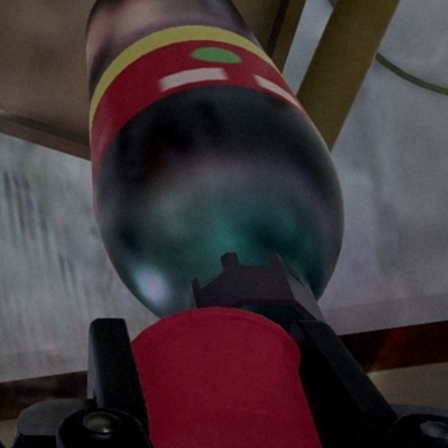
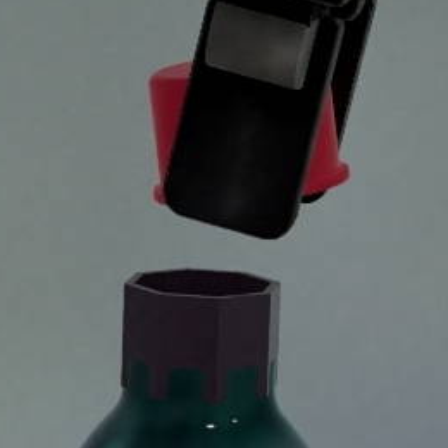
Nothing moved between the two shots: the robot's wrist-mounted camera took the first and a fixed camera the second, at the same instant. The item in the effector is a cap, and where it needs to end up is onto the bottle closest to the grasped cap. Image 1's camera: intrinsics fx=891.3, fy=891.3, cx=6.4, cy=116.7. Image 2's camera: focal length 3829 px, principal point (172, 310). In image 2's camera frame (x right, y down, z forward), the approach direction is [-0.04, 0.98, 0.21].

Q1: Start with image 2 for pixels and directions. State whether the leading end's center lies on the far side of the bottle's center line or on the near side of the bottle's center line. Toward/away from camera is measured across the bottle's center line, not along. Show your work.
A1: Image 2: leading end at (252, 188), bottle at (203, 281)
Image 1: leading end at (208, 374), bottle at (263, 352)
Let g be the gap along the axis, d the offset away from image 2's camera, and s the offset to the right in image 2
s ≈ 7.4 mm
In image 2 it looks 15.8 mm out along the axis: 0.98 g + 0.2 d = 15.8
In image 1 it looks -10.3 mm across the axis (right is positive): -0.99 d + 0.17 s = -10.3
Solving: g = 13.7 mm, d = 11.7 mm
Answer: Far side
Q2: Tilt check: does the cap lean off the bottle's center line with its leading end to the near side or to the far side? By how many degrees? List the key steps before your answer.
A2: If it were straight, the cap would be seen about 80° from end-on
It's seen about 81° from end-on
Its back end leans 81 - 80 = 1° to the far side, so its leading end points to the near side
Answer: 1° to the near side
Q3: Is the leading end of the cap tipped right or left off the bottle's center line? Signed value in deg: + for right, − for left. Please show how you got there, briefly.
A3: Leading end at (252, 188)
10 mm back along its center line: (245, 129)
If it were straight, that would be at (254, 129)
The difference has a component of 9.6 px left
At about 6.05 px/mm, that's 9.6 / 6.05 = 1.6 mm
Its back end leans asin(1.6 / 10) = 9° that way, so its leading end points right
Answer: 9
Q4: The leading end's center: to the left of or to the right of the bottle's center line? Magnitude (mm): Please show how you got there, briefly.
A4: Leading end at (252, 188), bottle at (203, 281)
Gap along the axis ≈ 13.7 mm
Pushed straight on, it lands at (248, 269)
Its miss has a component of 44.9 px right
Scale that way ≈ 6.06 px/mm
Offset = 44.9 / 6.06 = 7.4 mm
Answer: 7.4 mm right
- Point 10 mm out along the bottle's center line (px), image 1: (274, 385)
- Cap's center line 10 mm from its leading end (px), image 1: (217, 419)
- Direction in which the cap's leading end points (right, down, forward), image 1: [0.04, -0.51, 0.86]
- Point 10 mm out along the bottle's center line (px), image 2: (205, 221)
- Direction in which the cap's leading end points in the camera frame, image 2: [0.12, 0.98, 0.19]
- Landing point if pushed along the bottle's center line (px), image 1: (197, 328)
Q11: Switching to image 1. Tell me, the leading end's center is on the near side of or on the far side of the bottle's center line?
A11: Near side
